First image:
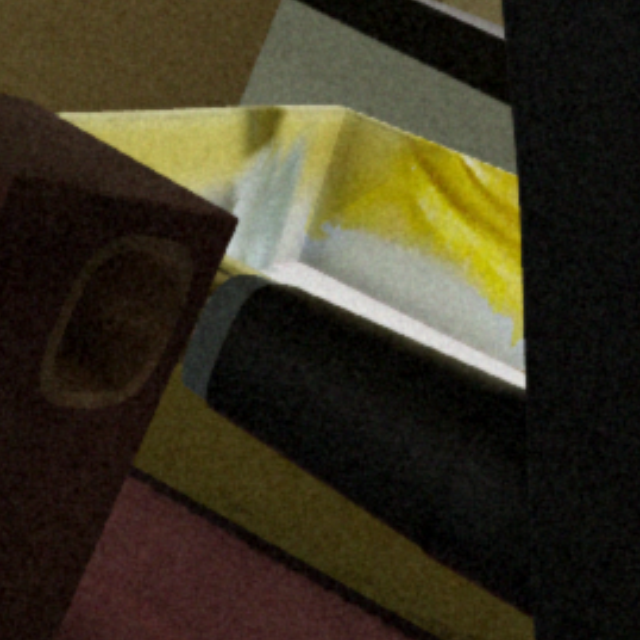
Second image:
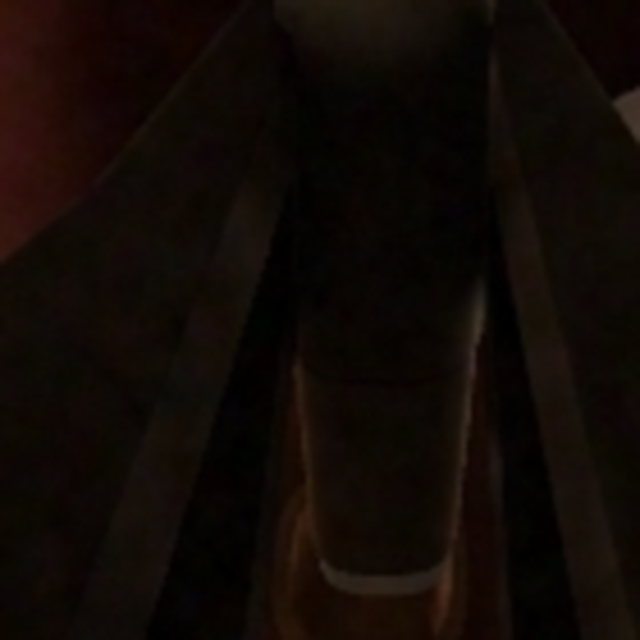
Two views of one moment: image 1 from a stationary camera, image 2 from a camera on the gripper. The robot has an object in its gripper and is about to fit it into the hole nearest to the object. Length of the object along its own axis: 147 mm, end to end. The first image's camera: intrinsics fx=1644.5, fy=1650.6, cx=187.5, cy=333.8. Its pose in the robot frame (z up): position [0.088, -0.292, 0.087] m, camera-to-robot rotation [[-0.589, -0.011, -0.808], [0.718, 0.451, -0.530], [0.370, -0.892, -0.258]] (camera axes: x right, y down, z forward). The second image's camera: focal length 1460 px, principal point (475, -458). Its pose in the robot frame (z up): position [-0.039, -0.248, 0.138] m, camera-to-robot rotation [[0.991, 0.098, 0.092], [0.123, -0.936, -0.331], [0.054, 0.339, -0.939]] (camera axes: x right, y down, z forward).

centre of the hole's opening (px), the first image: (118, 323)
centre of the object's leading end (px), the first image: (221, 329)
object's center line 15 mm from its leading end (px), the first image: (368, 410)
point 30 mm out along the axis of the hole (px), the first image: (381, 493)
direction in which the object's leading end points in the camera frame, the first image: [-0.78, -0.43, 0.45]
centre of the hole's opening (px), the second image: (371, 565)
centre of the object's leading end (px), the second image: (385, 532)
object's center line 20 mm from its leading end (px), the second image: (386, 353)
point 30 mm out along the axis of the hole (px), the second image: (408, 303)
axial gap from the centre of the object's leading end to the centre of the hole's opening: 10 mm
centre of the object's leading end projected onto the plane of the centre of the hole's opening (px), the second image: (372, 619)
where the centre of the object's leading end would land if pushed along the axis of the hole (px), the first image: (136, 276)
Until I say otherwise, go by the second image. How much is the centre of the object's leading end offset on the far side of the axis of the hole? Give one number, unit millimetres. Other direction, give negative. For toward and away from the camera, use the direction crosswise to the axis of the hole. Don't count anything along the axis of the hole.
-5
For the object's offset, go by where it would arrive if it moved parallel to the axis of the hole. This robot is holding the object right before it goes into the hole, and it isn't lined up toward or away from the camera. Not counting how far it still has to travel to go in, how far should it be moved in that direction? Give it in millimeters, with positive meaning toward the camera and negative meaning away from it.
-5 mm
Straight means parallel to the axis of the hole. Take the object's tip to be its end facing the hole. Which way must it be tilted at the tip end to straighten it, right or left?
left
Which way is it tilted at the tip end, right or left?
right
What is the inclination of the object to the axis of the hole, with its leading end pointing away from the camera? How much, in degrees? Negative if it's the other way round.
2
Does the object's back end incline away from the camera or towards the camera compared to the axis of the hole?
towards
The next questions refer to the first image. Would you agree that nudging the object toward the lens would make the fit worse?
Yes
